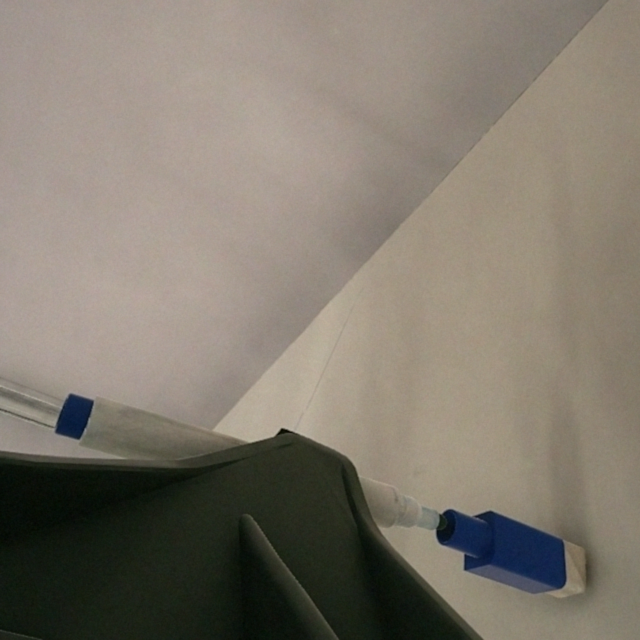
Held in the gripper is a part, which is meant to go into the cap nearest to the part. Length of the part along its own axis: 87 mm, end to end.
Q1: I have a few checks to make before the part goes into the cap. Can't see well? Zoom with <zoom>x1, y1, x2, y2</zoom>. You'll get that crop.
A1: <zoom>310, 410, 530, 630</zoom>
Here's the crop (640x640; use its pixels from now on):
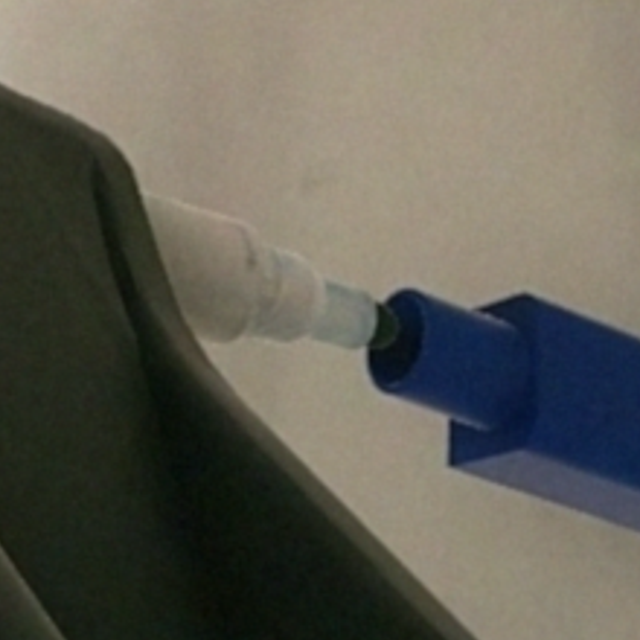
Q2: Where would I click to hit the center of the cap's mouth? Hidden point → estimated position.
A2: (396, 339)
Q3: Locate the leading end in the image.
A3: (393, 329)
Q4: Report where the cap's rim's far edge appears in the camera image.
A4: (372, 330)
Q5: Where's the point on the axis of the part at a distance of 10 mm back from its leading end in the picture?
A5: (290, 300)
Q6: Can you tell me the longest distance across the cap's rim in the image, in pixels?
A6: 92 px
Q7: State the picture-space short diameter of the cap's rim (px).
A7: 51 px
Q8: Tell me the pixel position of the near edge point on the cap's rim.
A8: (420, 348)
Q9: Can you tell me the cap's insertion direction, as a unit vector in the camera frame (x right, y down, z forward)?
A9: [0.87, 0.40, 0.29]
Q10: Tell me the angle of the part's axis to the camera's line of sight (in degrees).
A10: 52 deg
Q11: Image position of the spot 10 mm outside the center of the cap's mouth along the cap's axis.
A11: (297, 303)
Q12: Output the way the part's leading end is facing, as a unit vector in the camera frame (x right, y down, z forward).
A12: [0.86, 0.35, 0.37]
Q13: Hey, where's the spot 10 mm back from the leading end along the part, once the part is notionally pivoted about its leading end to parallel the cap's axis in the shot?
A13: (288, 291)
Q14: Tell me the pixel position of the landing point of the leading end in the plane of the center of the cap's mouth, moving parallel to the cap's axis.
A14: (453, 352)
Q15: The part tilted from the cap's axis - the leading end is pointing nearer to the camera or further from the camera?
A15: Further
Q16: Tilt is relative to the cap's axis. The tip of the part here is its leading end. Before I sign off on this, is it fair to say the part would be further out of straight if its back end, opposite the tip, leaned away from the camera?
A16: No
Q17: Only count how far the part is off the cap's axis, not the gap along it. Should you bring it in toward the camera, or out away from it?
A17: Out away from it
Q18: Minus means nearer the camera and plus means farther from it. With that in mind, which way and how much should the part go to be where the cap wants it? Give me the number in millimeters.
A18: +8 mm
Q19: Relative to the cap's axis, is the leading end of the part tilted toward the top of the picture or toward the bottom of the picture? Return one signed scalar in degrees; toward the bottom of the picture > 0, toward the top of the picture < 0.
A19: -3
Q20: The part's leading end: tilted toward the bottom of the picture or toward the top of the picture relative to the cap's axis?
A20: Up
